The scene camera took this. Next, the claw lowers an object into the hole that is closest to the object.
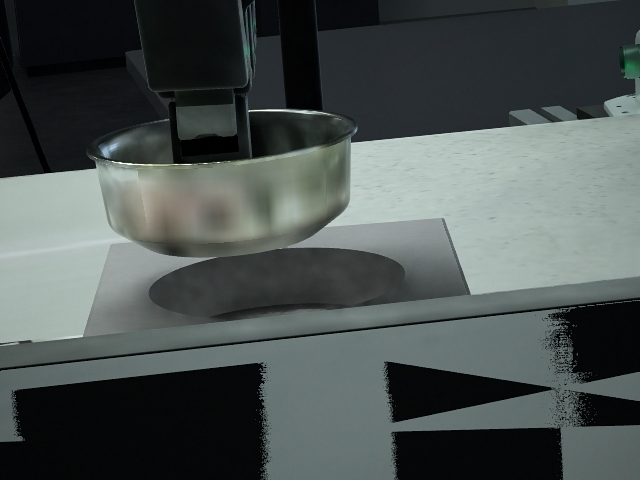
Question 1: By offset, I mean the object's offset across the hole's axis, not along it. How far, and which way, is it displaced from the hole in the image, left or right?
12.1 mm left
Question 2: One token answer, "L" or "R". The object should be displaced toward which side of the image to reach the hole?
R
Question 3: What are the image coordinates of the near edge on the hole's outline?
[281, 317]
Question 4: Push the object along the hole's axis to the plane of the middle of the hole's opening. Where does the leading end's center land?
[235, 279]
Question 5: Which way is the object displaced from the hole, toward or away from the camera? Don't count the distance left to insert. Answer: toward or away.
away
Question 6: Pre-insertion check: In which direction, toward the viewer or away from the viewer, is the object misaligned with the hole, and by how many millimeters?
Away from the viewer, 5.7 mm
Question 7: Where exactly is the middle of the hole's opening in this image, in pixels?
[276, 281]
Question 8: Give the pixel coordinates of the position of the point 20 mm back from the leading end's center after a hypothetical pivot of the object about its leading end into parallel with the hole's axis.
[225, 168]
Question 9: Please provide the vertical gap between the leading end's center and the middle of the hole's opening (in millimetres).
13.6 mm
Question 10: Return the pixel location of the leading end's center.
[231, 235]
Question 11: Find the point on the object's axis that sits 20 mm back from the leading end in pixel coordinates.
[225, 168]
